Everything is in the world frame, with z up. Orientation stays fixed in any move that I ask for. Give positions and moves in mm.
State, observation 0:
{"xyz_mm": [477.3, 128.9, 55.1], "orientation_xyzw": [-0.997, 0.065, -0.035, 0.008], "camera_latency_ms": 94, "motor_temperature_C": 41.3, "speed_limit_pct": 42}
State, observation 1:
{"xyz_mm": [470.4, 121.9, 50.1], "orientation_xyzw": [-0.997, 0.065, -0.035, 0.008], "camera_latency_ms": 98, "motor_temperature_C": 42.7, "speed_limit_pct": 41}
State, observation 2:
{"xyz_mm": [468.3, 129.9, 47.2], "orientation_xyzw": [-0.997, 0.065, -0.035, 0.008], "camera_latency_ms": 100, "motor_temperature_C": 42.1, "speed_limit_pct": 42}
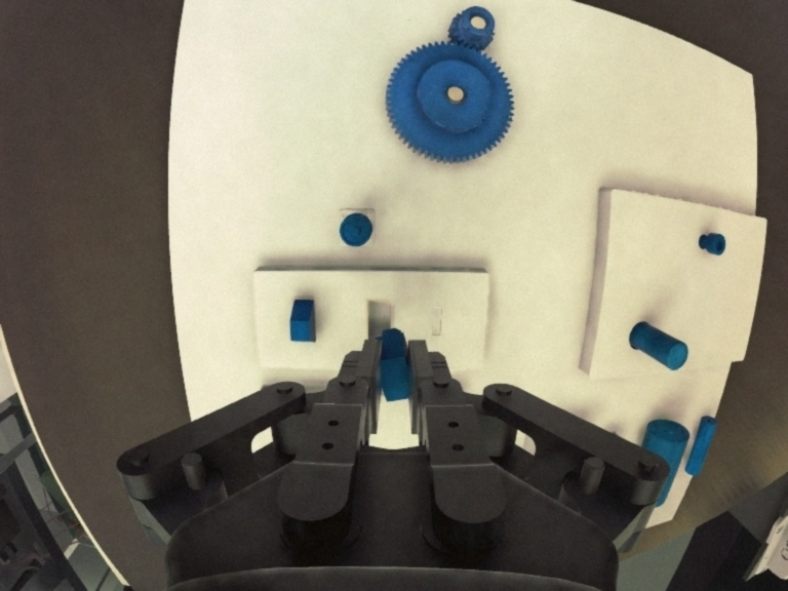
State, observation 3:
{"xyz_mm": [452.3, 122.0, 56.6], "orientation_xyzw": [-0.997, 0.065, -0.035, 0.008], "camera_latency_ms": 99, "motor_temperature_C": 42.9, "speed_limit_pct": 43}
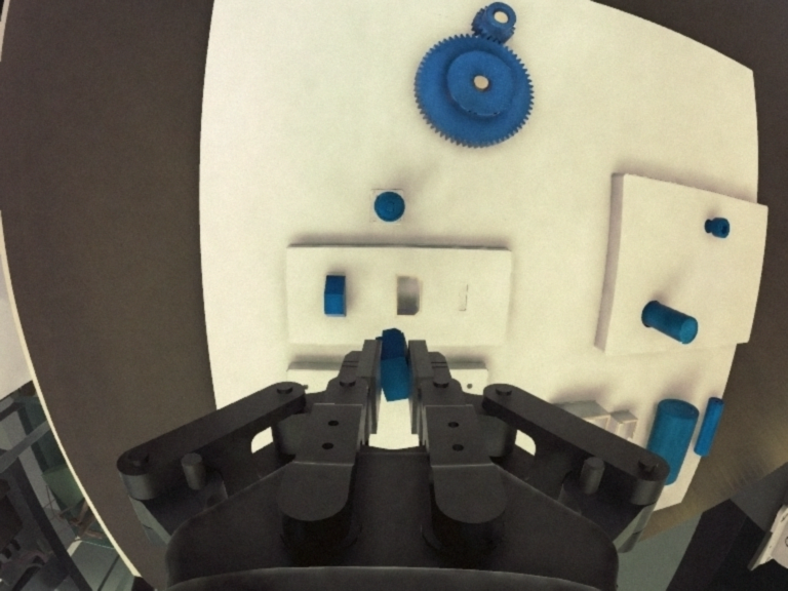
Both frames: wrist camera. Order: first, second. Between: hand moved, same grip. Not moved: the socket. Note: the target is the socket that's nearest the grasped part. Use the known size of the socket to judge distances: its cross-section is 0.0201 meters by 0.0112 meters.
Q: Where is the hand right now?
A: [452.3, 122.0, 56.6]
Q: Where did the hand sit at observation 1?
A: [470.4, 121.9, 50.1]
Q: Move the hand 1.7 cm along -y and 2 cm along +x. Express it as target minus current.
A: [20.0, -17.0, 0.0]
